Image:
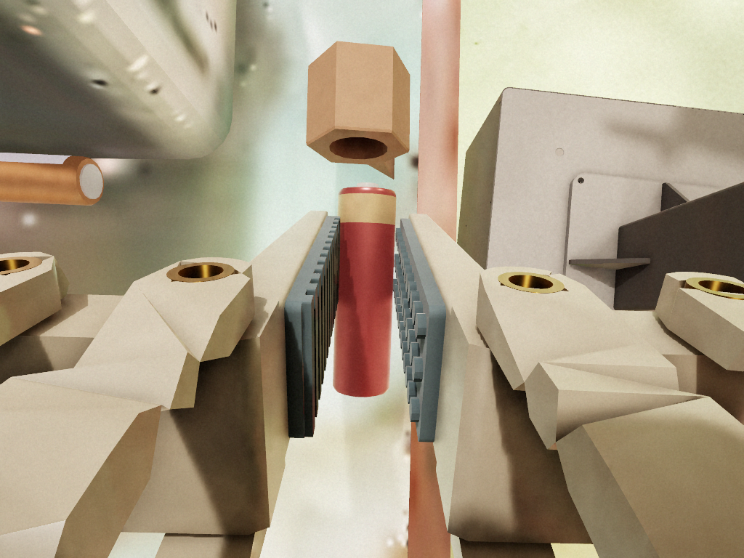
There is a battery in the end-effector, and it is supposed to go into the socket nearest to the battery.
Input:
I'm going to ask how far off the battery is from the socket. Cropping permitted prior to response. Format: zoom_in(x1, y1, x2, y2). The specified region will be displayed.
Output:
zoom_in(140, 70, 500, 430)
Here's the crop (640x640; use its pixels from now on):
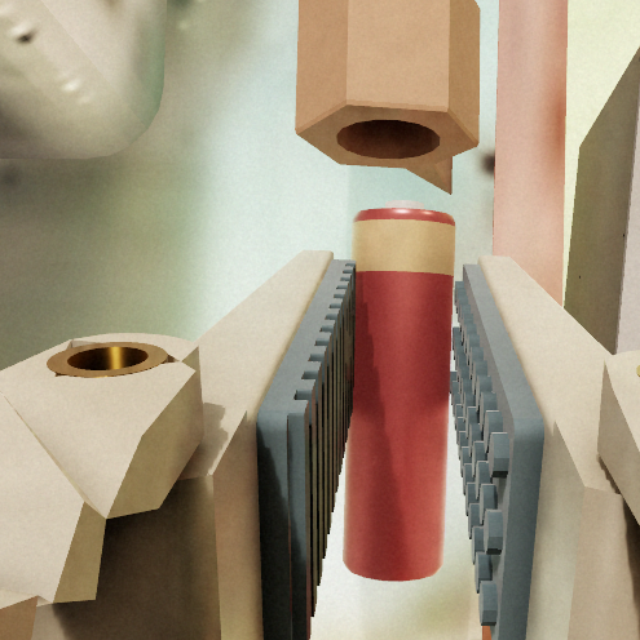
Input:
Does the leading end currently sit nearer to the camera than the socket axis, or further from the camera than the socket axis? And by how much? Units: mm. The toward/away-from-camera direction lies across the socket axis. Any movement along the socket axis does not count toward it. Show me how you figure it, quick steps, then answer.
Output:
Leading end at (404, 203), socket at (388, 140)
Gap along the axis ≈ 10.7 mm
Pushed straight in, it lands at (406, 126)
Its miss has a component of 14.9 px nearer to the camera
Scale that way ≈ 2.77 px/mm
Offset = 14.9 / 2.77 = 5.4 mm
Final answer: nearer, 5.4 mm
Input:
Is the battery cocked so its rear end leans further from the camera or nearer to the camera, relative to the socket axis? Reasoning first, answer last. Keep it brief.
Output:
If it were straight, the battery would be seen about 73° from end-on
It's seen about 81° from end-on
Its rear end leans 81 - 73 = 8° further from the camera, so its leading end points nearer to the camera
Final answer: further
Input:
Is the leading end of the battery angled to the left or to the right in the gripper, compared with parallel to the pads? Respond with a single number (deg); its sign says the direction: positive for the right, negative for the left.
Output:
0
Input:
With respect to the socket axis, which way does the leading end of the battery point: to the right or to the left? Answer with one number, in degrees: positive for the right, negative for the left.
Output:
1
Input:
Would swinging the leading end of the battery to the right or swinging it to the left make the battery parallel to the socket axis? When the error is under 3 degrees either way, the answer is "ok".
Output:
ok
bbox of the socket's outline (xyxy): [335, 119, 440, 158]
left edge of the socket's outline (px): (335, 139)
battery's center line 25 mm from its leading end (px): (398, 388)
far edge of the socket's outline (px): (388, 159)
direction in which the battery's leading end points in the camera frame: [0.03, -1.00, -0.05]
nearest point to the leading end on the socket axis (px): (386, 214)
